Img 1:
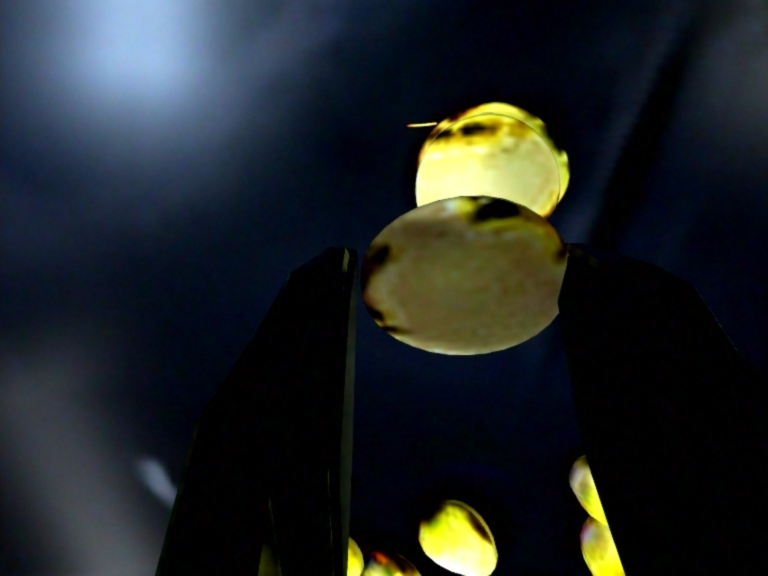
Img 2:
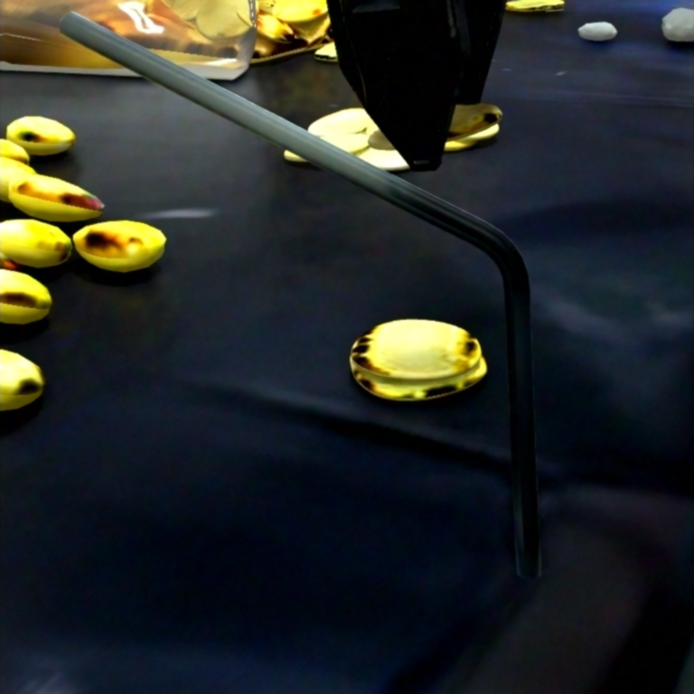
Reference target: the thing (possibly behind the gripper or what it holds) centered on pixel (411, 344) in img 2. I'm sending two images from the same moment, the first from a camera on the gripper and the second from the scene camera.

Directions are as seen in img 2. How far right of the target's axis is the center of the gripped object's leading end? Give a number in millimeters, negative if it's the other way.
6.4
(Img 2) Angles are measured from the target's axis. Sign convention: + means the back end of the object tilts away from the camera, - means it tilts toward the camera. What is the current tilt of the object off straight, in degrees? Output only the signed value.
+3
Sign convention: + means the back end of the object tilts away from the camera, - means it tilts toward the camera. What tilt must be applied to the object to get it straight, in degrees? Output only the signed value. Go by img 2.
-3
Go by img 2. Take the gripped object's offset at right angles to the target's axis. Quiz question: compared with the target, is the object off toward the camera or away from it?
Away from it
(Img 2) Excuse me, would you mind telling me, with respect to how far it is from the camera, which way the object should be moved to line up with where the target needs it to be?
Nearer the camera
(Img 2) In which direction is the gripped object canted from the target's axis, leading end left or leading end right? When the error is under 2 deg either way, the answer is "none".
right
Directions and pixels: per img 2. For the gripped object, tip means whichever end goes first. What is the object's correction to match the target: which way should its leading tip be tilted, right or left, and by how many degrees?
Left, 11 degrees
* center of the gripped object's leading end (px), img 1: (466, 276)
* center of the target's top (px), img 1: (486, 191)
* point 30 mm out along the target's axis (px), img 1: (493, 244)
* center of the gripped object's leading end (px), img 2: (435, 134)
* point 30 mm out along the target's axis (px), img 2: (409, 231)
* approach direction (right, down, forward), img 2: [0.03, 0.91, 0.41]
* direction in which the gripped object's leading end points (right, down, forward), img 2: [0.22, 0.91, 0.34]
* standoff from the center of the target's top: 53.0 mm
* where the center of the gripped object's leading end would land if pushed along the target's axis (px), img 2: (436, 336)
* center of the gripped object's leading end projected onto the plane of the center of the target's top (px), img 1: (462, 170)
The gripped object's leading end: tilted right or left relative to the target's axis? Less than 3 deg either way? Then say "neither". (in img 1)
neither
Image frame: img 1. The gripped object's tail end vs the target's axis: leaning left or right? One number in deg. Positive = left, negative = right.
2
